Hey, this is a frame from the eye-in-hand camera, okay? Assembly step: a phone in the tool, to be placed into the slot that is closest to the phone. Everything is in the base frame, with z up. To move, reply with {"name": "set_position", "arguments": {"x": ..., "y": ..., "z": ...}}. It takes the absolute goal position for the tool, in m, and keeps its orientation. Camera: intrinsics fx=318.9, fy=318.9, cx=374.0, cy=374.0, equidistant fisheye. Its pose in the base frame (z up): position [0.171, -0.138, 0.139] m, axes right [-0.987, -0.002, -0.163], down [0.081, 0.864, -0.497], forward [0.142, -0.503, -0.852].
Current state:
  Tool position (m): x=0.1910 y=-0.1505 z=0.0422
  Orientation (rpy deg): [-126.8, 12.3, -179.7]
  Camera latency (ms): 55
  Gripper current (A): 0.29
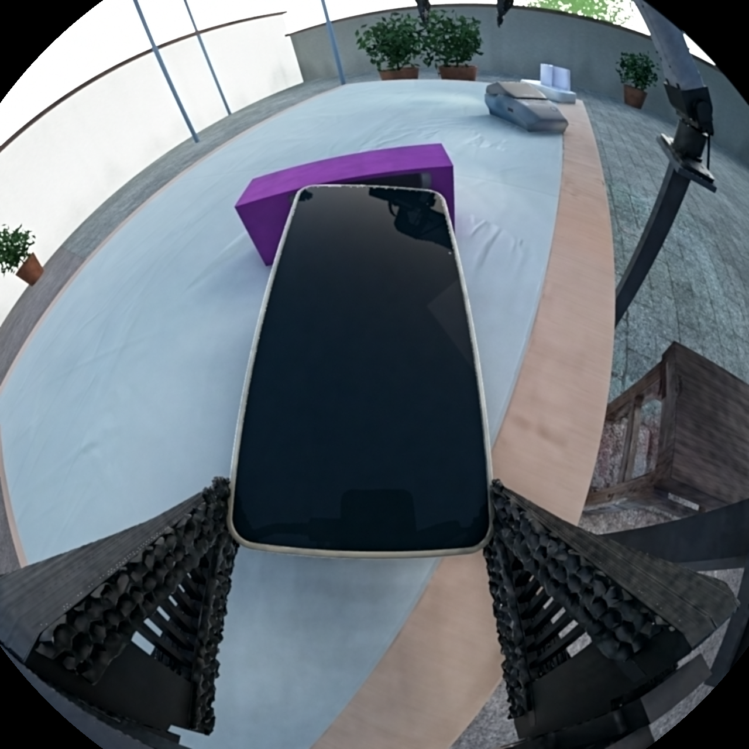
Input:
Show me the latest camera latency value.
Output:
55 ms
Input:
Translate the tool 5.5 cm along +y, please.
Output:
{"name": "set_position", "arguments": {"x": 0.1910, "y": -0.0955, "z": 0.0422}}
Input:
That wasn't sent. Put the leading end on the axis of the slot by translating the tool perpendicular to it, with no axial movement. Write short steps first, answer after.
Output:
Now at x=0.1910 y=-0.1505 z=0.0422
Move by x=0.0095 y=0.0000 z=-0.0078
x: 0.1910 + 0.0095 = 0.2005
y: -0.1505 + 0.0000 = -0.1505
z: 0.0422 - 0.0078 = 0.0344
=> {"name": "set_position", "arguments": {"x": 0.2005, "y": -0.1505, "z": 0.0344}}
